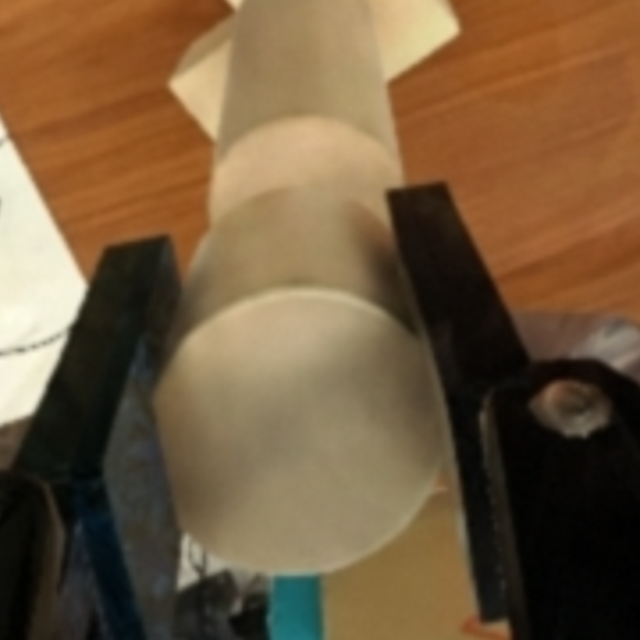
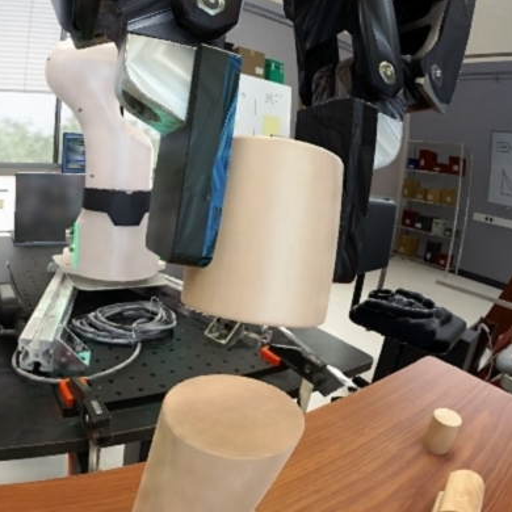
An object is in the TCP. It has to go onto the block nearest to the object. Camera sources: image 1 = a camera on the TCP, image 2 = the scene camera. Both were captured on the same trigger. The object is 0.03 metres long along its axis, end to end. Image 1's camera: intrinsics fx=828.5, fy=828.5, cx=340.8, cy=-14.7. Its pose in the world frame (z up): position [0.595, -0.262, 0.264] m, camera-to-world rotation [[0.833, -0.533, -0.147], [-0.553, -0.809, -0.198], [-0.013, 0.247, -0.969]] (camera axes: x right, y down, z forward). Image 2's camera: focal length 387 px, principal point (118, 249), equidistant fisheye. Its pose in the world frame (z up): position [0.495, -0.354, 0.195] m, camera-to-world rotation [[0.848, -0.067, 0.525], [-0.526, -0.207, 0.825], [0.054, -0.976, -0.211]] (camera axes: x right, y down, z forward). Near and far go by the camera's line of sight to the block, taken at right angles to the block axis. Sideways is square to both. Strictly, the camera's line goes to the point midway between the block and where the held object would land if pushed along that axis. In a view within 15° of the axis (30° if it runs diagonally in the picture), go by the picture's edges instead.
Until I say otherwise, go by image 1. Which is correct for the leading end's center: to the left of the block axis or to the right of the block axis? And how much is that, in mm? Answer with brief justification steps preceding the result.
Leading end at (297, 292), block at (307, 209)
Gap along the axis ≈ 22.3 mm
Pushed straight on, it lands at (306, 205)
Its miss has a component of 0.7 px to the left
Scale that way ≈ 6.43 px/mm
Offset = 0.7 / 6.43 = 0.1 mm
Answer: Left, 0.1 mm
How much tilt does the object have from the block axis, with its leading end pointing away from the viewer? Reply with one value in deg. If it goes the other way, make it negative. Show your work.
Leading end at (297, 292)
30 mm back along its center line: (297, 434)
If it were straight, that would be at (277, 485)
The difference has a component of 47.6 px toward the viewer
At about 8.81 px/mm, that's 47.6 / 8.81 = 5.4 mm
Its rear end leans asin(5.4 / 30) = 10° that way, so its leading end points away from the viewer
Answer: +10
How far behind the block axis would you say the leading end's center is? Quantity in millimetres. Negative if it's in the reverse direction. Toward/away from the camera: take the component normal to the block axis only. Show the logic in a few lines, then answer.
Image 1: leading end at (297, 292), block at (307, 209)
Image 2: leading end at (253, 311), block at (234, 408)
Let g be the gap along the axis, d the offset away from image 1's camera, and s the offset to the right in image 1
s ≈ -0.1 mm
In image 1 it looks 10.4 mm out along the axis: 0.49 g + 0.87 d = 10.4
In image 2 it looks 18.9 mm out along the axis: 0.83 g - 0.54 d + 0.14 s = 18.9
Solving: g = 22.4 mm, d = -0.6 mm
Answer: -0.6
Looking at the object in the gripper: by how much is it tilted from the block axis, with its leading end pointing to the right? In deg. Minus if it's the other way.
-3
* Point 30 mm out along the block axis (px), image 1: (293, 336)
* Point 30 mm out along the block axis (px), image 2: (260, 273)
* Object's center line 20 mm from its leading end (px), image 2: (267, 207)
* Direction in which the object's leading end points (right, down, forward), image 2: [-0.12, 0.99, 0.04]
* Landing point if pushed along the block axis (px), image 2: (234, 407)
